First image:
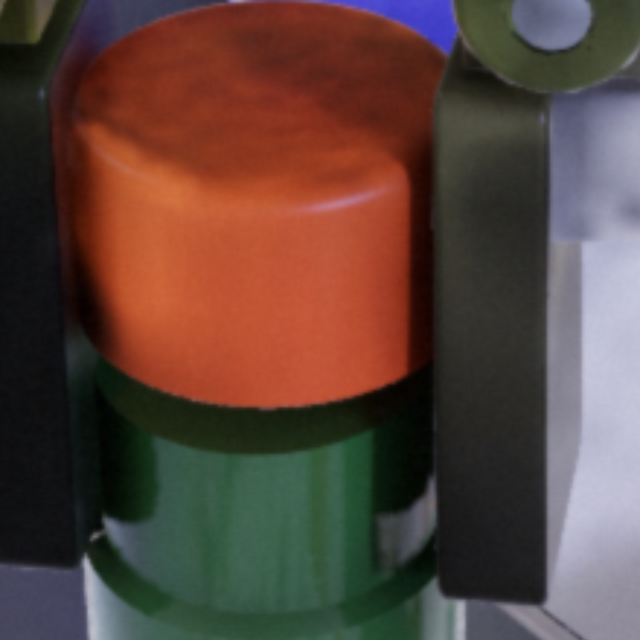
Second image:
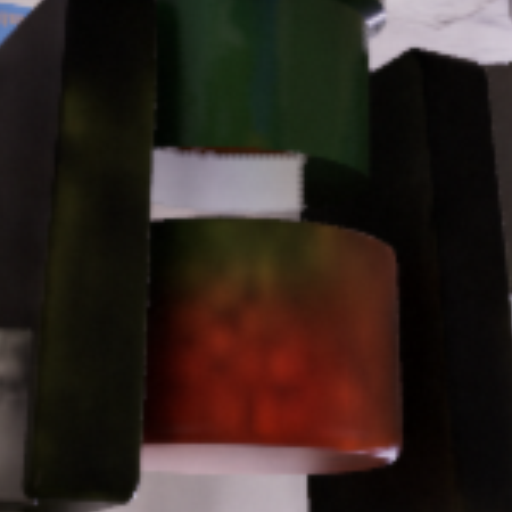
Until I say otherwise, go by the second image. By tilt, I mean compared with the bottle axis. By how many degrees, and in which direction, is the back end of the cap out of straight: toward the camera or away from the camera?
2°, toward the camera

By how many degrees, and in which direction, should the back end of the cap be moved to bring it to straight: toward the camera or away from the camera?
2°, away from the camera

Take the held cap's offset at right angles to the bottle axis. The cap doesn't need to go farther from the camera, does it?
No, it doesn't.
